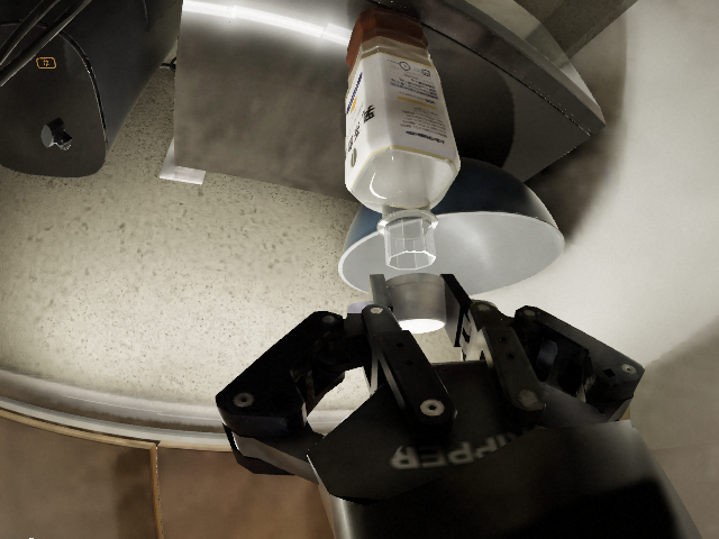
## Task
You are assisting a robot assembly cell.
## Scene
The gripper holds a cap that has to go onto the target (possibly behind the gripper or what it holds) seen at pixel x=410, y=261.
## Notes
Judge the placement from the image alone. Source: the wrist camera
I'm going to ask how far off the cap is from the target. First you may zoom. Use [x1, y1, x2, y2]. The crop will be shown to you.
[350, 230, 480, 360]
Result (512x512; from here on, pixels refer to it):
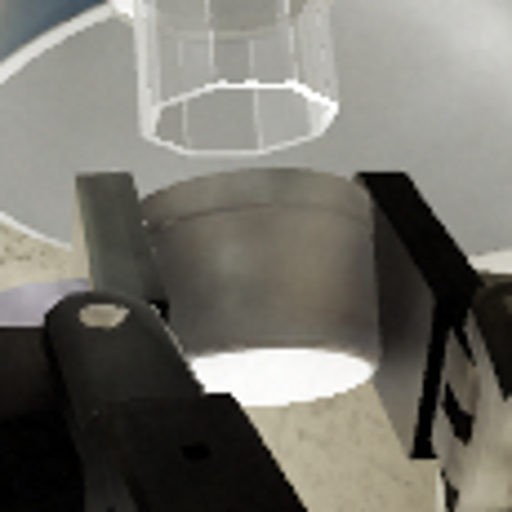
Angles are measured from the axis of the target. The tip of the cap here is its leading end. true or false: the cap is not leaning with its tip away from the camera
false
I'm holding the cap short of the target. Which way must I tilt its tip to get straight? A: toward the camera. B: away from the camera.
A
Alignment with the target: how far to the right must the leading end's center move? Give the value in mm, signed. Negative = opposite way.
-0.1
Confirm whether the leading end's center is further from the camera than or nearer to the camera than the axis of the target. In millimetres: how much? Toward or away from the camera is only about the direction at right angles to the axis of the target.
0.2 mm nearer
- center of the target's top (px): (238, 122)
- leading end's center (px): (247, 216)
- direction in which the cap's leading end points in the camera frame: [-0.01, -0.91, 0.42]
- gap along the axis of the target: 13.0 mm
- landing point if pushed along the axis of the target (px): (239, 121)
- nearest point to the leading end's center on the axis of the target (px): (246, 216)
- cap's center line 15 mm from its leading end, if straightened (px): (255, 330)
